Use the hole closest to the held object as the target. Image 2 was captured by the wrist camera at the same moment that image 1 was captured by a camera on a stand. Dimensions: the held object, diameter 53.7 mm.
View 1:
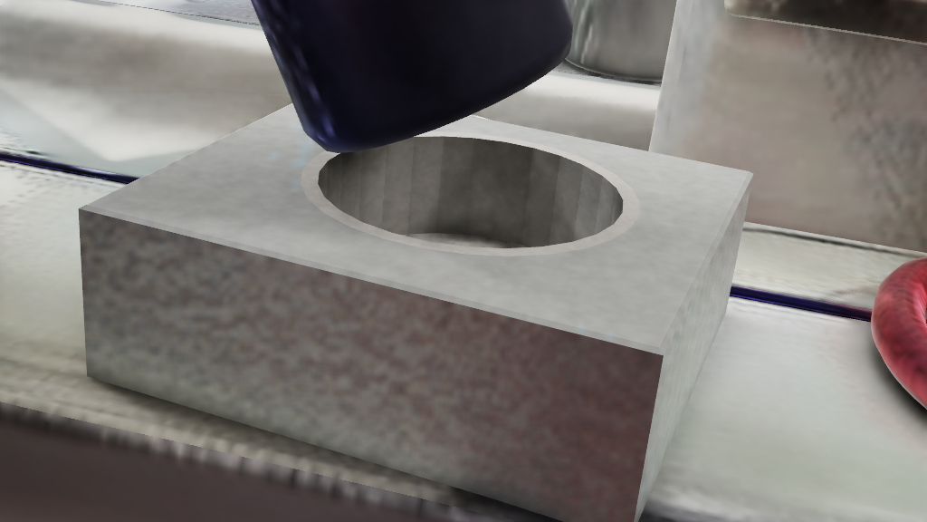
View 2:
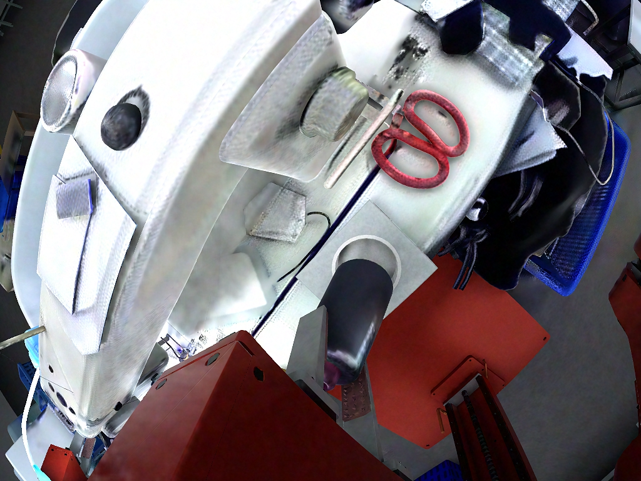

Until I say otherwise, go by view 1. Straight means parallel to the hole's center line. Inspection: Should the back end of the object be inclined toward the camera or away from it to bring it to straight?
The back end should be inclined 3° toward the camera.
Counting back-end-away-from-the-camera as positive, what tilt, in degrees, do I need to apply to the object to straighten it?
-3 degrees
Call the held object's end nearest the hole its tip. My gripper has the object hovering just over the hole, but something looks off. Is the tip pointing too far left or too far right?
Too far right.
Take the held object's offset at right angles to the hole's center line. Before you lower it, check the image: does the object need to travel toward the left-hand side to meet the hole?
No
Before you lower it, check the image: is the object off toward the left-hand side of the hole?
Yes
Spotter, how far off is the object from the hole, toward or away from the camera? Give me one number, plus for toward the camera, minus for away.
+1 mm
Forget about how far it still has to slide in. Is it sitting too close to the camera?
Yes
